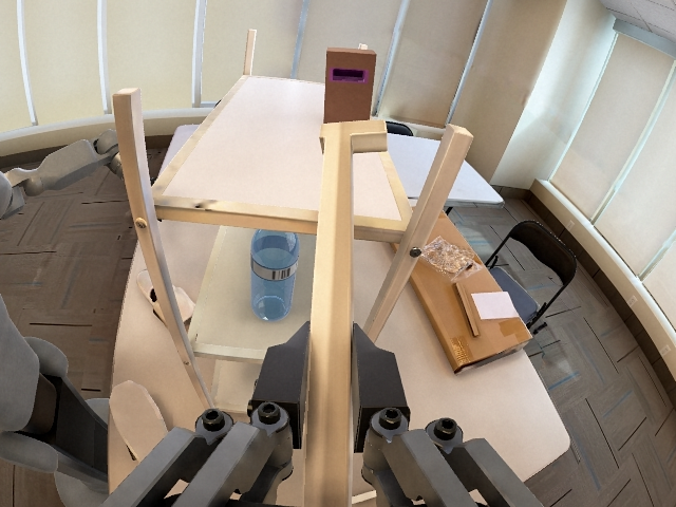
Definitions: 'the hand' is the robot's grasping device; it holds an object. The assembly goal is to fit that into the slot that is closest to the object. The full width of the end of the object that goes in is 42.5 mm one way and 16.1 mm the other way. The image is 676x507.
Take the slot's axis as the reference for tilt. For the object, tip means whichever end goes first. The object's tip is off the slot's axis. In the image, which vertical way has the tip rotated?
Up

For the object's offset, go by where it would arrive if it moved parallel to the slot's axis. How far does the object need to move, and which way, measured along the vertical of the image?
12.3 mm toward the bottom

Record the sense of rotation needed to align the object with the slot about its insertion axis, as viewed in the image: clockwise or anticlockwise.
clockwise

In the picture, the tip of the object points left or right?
right

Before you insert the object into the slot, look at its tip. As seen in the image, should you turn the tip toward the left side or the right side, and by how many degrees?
The left side, 1.5 degrees

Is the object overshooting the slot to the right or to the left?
left

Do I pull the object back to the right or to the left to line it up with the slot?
right

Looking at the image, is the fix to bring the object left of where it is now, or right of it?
The fix is to bring it right.

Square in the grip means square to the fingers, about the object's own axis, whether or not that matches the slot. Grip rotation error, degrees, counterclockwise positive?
+9.5°

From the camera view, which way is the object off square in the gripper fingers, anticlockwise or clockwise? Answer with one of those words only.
anticlockwise

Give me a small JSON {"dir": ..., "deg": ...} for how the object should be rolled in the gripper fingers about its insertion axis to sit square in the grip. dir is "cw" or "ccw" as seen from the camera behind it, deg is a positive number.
{"dir": "cw", "deg": 9.5}
